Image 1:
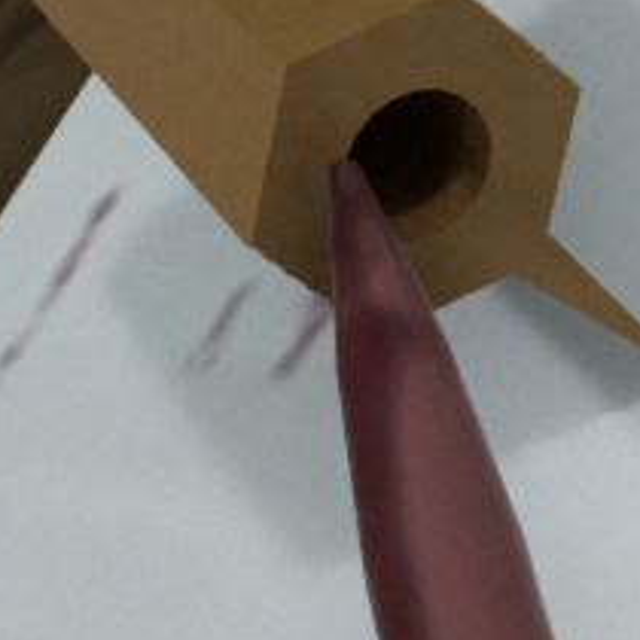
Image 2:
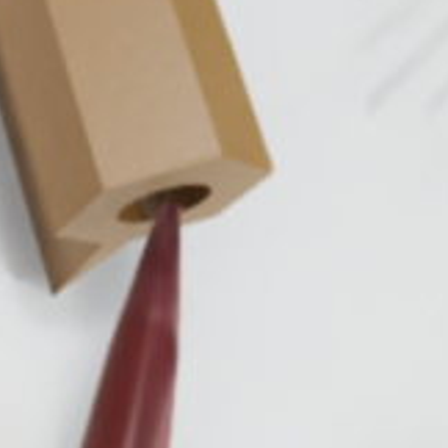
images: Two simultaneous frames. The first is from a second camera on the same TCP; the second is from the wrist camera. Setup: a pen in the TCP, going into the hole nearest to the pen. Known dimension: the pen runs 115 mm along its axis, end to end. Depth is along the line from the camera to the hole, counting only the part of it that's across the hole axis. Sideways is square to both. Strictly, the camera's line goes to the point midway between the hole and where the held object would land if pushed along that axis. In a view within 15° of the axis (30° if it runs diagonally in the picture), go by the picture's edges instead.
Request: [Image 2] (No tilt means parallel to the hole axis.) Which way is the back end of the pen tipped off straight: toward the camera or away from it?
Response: The back end is tipped toward the camera.
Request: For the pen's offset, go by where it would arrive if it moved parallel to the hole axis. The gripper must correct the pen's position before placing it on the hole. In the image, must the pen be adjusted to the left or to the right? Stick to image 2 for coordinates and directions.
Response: To the left
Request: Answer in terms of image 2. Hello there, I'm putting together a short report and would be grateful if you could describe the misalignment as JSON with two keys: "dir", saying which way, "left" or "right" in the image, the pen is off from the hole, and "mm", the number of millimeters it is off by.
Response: {"dir": "right", "mm": 0.9}
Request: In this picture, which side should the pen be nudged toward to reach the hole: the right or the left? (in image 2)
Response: It should be nudged toward the left.
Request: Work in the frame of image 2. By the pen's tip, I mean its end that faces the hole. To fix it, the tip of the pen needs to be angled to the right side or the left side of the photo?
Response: It needs to be angled to the left side.
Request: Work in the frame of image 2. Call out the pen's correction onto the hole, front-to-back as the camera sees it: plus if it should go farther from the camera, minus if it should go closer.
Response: +6.0 mm
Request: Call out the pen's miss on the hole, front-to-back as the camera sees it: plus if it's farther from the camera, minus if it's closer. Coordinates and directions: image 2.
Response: -6.0 mm
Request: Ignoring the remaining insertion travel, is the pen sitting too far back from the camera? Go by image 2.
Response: No.
